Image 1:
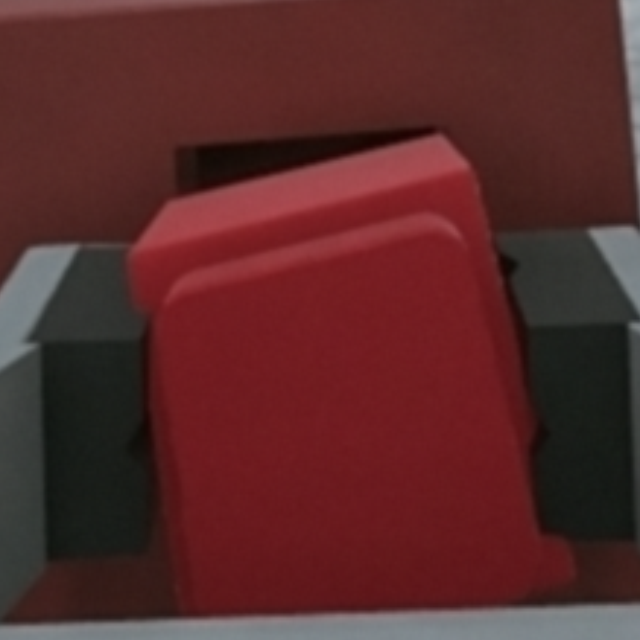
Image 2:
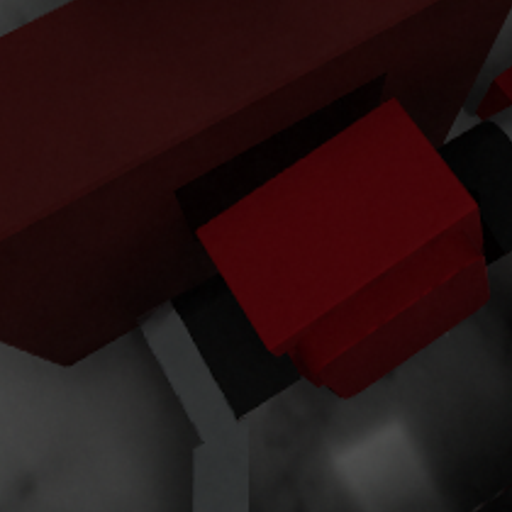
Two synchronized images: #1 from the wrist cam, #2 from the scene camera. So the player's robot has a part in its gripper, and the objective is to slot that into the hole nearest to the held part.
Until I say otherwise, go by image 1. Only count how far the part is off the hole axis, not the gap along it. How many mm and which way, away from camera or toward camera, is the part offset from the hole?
1 mm away from the camera.

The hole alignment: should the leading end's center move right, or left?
left

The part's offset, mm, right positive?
2 mm

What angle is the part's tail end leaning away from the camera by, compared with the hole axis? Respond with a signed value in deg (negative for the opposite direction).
-11

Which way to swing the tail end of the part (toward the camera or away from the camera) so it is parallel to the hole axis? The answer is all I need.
away

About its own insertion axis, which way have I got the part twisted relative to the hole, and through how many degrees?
Counterclockwise, through 8 degrees.

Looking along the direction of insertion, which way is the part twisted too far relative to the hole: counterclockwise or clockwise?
counterclockwise

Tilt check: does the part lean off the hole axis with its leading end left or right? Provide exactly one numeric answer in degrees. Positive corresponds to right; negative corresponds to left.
0

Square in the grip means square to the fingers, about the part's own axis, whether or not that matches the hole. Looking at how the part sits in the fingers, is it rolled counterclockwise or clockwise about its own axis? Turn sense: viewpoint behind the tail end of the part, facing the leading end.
counterclockwise
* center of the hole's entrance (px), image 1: (321, 277)
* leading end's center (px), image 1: (337, 322)
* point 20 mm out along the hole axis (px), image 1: (321, 397)
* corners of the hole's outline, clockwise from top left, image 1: (173, 146), (448, 124), (473, 411), (191, 434)
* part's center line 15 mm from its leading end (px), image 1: (341, 388)
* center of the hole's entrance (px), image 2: (283, 164)
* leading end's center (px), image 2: (317, 200)
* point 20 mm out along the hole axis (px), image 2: (355, 281)
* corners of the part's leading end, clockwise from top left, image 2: (193, 230), (393, 94), (417, 176), (254, 288)
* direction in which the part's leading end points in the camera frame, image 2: [-0.54, -0.74, 0.40]
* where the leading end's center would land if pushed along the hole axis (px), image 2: (293, 160)
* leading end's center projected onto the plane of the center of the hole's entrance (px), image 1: (336, 286)
